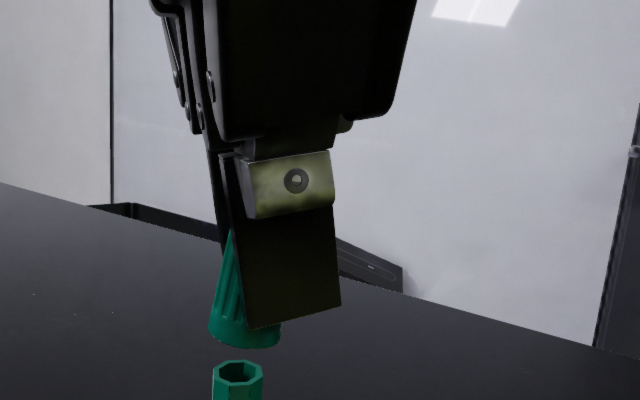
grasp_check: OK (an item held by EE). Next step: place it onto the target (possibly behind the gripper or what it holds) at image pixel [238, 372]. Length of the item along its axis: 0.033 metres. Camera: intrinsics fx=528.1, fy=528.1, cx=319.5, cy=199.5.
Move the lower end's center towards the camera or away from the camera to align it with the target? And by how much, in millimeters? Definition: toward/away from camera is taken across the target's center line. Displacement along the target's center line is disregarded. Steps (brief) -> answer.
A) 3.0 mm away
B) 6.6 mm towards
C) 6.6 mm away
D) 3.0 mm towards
Lower end at (244,332), target at (238,372)
Gap along the axis ≈ 14.2 mm
Pushed straight on, it lands at (242,386)
Its miss has a component of 14.4 px towards the camera
Scale that way ≈ 2.19 px/mm
Offset = 14.4 / 2.19 = 6.6 mm
Answer: C
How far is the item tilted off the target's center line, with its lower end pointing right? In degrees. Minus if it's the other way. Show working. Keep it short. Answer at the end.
Lower end at (244,332)
10 mm back along its center line: (252,292)
If it were straight, that would be at (246,292)
The difference has a component of 5.8 px right
At about 4.34 px/mm, that's 5.8 / 4.34 = 1.3 mm
Its back end leans asin(1.3 / 10) = 7° that way, so its lower end points left
Answer: -7
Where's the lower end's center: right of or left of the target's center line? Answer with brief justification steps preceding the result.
Lower end at (244,332), target at (238,372)
Gap along the axis ≈ 14.2 mm
Pushed straight on, it lands at (242,386)
Its miss has a component of 4.9 px right
Scale that way ≈ 4.08 px/mm
Offset = 4.9 / 4.08 = 1.2 mm
Answer: right
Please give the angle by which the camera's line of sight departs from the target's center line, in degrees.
60
